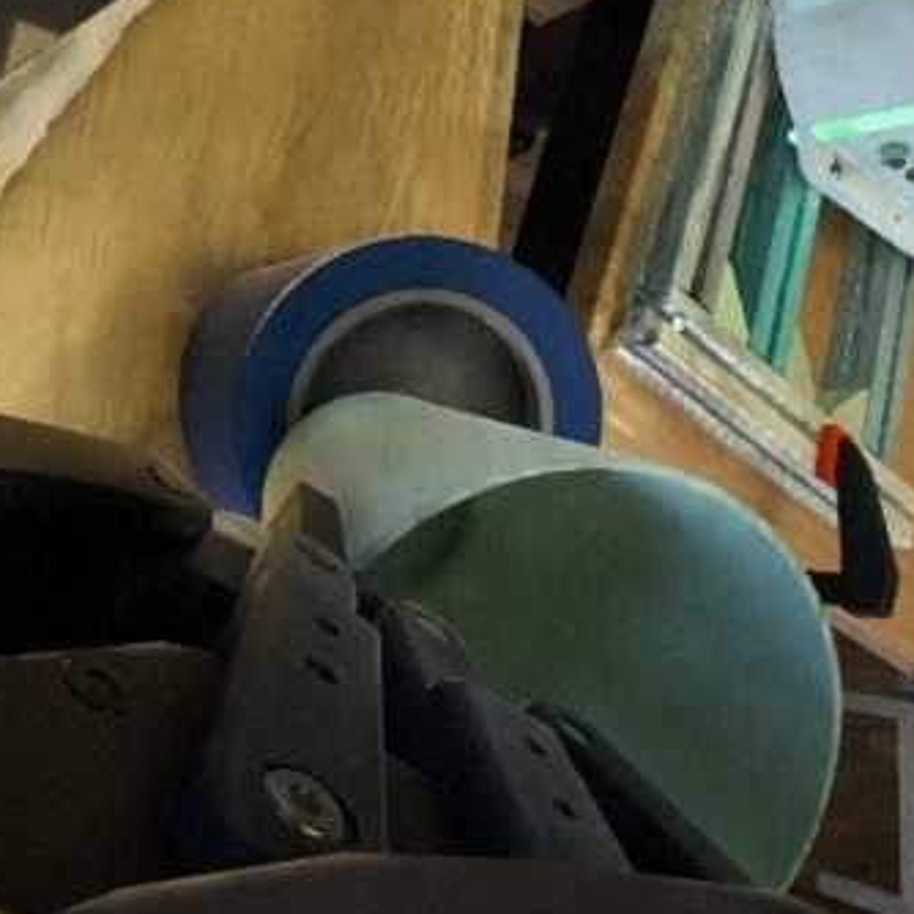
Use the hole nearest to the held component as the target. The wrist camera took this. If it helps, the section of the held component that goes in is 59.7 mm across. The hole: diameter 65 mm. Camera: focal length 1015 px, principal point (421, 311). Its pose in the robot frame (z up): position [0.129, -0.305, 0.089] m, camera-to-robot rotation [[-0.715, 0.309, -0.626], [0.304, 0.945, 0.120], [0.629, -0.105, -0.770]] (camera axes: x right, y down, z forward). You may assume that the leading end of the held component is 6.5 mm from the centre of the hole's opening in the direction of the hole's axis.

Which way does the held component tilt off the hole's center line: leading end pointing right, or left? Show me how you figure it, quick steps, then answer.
Leading end at (369, 495)
50 mm back along its center line: (419, 565)
If it were straight, that would be at (387, 559)
The difference has a component of 32.7 px right
At about 4.67 px/mm, that's 32.7 / 4.67 = 7.0 mm
Its rear end leans asin(7.0 / 50) = 8° that way, so its leading end points left
Final answer: Left
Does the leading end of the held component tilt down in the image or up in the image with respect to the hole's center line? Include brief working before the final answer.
Leading end at (369, 495)
50 mm back along its center line: (419, 565)
If it were straight, that would be at (387, 559)
The difference has a component of 7.4 px down in the image
At about 4.56 px/mm, that's 7.4 / 4.56 = 1.6 mm
Its rear end leans asin(1.6 / 50) = 2° that way, so its leading end points up in the image
Final answer: Up
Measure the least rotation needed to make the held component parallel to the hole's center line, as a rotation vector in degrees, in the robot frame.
[3, 7, -2]
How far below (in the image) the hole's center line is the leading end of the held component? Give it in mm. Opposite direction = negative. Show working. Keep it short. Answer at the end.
Leading end at (369, 495), hole at (422, 422)
Gap along the axis ≈ 6.5 mm
Pushed straight in, it lands at (368, 489)
Its miss has a component of 64.8 px down in the image
Scale that way ≈ 3.67 px/mm
Offset = 64.8 / 3.67 = 17.7 mm
Final answer: 17.7
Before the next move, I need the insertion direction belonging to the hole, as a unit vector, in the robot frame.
[-0.56, -0.01, -0.83]
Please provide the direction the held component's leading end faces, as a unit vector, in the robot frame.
[-0.45, -0.08, -0.89]
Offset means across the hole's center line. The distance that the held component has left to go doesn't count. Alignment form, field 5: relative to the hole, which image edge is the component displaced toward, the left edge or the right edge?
Left edge
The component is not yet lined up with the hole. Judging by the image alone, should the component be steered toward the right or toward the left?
Toward the right
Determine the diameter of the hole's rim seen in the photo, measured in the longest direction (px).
243 px
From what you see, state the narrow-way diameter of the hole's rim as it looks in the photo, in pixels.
235 px
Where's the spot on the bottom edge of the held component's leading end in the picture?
(369, 598)
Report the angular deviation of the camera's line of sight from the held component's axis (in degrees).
21°
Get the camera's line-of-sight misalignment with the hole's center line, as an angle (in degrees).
14°
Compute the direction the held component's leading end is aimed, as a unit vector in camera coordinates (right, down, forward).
[-0.26, -0.12, 0.96]
